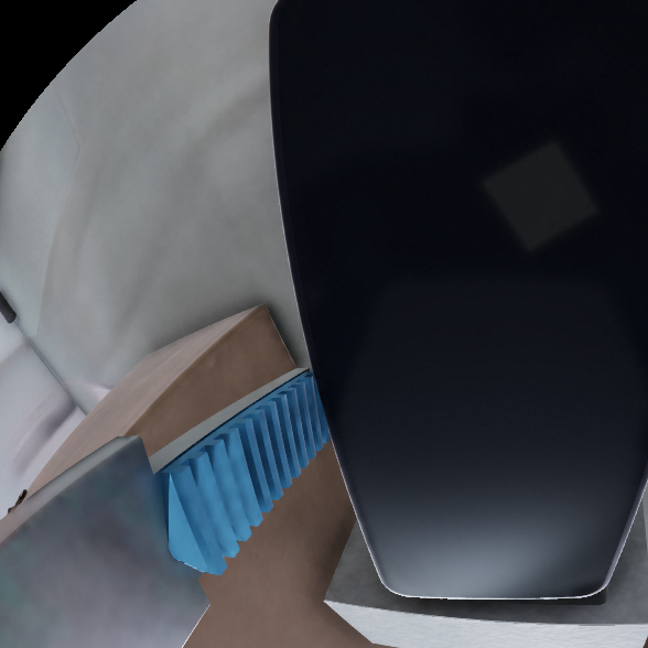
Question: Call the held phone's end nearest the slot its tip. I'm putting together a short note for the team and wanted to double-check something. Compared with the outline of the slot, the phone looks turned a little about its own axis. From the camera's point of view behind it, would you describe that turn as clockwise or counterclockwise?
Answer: Counterclockwise
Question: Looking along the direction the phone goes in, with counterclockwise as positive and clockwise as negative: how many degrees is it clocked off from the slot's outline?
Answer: 9°
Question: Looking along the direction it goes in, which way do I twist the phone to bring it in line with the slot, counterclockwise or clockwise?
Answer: Twist it 9° clockwise.
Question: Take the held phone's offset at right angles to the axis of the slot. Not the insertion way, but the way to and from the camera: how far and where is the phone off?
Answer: 4.6 mm too close to the camera
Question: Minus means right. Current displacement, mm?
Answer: 1.9 mm
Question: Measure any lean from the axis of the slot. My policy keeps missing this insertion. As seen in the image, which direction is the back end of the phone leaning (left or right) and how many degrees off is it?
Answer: Right, 12 degrees
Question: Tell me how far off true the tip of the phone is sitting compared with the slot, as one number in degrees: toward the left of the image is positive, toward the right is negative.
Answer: 12°
